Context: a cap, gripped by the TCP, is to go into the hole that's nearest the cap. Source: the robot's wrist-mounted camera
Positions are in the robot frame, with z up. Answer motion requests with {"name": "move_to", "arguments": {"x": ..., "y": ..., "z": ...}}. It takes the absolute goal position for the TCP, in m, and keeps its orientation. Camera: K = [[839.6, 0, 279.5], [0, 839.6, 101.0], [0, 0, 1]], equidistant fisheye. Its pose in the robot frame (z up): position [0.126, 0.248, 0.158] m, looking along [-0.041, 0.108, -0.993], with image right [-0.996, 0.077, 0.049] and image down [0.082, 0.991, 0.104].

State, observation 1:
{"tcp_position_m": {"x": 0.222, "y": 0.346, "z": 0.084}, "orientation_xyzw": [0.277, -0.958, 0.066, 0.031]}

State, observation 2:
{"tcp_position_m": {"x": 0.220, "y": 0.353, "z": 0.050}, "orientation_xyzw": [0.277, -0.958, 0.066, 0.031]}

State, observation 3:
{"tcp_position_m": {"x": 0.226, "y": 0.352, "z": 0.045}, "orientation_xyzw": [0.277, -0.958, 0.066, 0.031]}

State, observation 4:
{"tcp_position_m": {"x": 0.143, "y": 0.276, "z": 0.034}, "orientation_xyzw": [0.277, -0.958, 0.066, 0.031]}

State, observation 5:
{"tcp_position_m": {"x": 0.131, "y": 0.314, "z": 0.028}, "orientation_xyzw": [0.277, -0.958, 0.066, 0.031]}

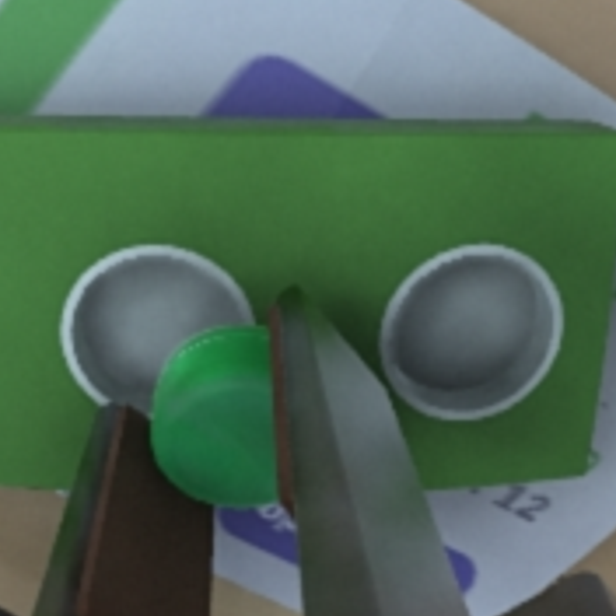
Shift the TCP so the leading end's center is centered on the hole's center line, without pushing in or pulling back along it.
{"name": "move_to", "arguments": {"x": 0.145, "y": 0.304, "z": 0.028}}
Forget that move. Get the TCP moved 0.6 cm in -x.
{"name": "move_to", "arguments": {"x": 0.125, "y": 0.314, "z": 0.028}}
